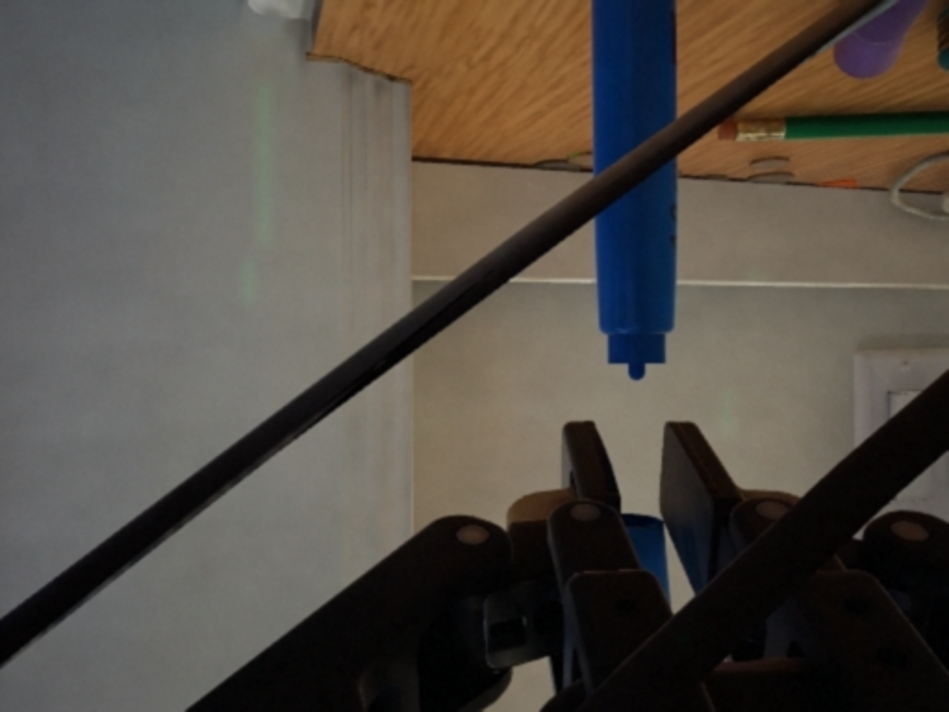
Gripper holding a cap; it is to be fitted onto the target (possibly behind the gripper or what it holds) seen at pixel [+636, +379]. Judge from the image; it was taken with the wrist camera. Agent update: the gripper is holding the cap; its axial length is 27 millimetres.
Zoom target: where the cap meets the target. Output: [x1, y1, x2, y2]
[550, 290, 810, 550]
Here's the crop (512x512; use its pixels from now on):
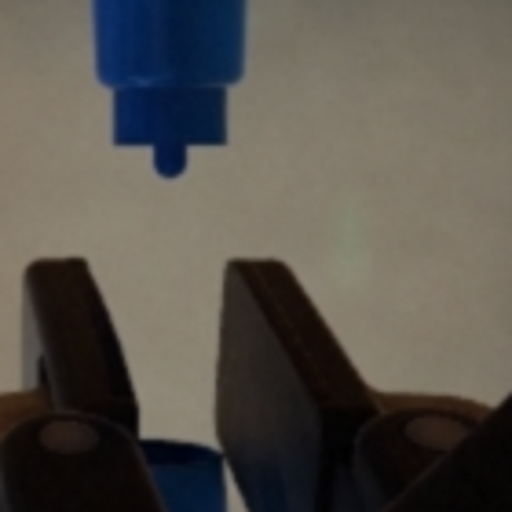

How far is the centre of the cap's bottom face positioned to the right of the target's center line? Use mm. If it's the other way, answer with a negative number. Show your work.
Leading end at (154, 451), target at (170, 176)
Gap along the axis ≈ 29.6 mm
Pushed straight on, it lands at (152, 177)
Its miss has a component of 18.2 px left
Scale that way ≈ 9.42 px/mm
Offset = 18.2 / 9.42 = 1.9 mm
So: -1.9

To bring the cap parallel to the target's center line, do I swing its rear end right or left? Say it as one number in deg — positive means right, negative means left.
0

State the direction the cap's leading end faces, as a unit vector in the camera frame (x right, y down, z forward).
[-0.01, -1.00, 0.00]

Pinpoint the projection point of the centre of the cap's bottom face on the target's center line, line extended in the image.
(172, 445)
